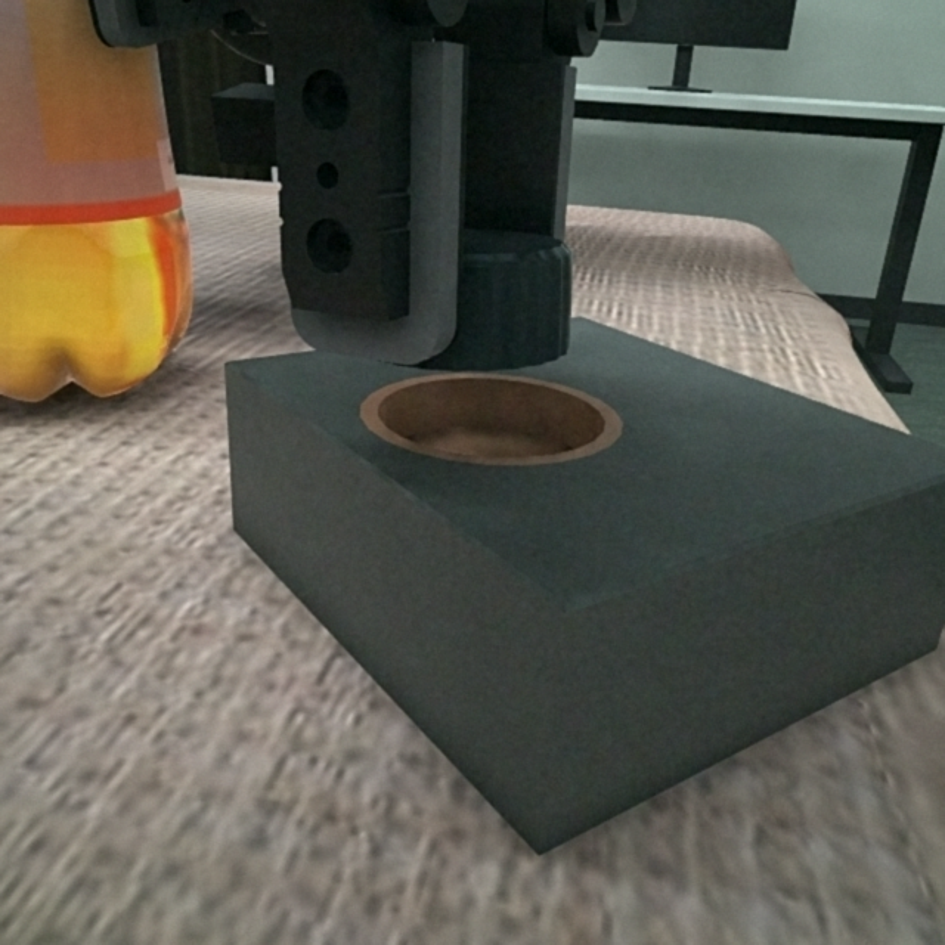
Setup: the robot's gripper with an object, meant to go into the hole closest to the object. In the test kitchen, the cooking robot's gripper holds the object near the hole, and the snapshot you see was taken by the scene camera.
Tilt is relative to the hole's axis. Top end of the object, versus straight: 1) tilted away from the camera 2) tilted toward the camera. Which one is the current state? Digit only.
1
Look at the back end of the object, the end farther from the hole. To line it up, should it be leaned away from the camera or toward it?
Toward it
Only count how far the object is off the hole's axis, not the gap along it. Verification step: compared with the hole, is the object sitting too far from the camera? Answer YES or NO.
NO
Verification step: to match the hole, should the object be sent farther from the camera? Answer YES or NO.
YES
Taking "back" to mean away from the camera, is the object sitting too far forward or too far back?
too far forward
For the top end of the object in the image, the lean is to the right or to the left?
left
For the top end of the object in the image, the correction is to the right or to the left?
right
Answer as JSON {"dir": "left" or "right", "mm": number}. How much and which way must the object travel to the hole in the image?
{"dir": "right", "mm": 5.0}
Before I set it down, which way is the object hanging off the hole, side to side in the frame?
Left
